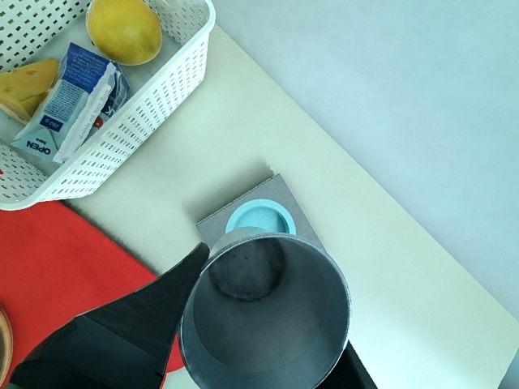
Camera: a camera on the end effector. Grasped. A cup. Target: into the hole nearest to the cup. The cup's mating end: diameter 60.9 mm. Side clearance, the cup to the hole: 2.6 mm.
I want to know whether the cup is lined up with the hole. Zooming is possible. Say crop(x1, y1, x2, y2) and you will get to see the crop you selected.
crop(140, 200, 310, 370)
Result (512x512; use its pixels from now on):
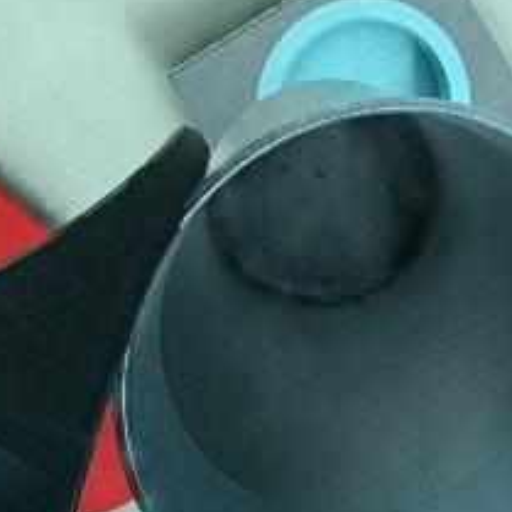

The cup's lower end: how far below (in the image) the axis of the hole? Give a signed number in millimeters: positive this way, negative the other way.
10.7

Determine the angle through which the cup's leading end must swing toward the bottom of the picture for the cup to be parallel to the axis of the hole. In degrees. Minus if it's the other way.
3

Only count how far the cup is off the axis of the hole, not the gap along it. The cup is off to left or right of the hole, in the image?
Left

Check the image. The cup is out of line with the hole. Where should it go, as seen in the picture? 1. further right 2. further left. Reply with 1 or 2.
1
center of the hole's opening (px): x=366, y=105
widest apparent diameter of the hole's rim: 179 px
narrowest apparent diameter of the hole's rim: 171 px
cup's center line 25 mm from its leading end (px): x=339, y=228
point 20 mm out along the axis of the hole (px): x=379, y=113
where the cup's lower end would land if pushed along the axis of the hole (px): x=291, y=137
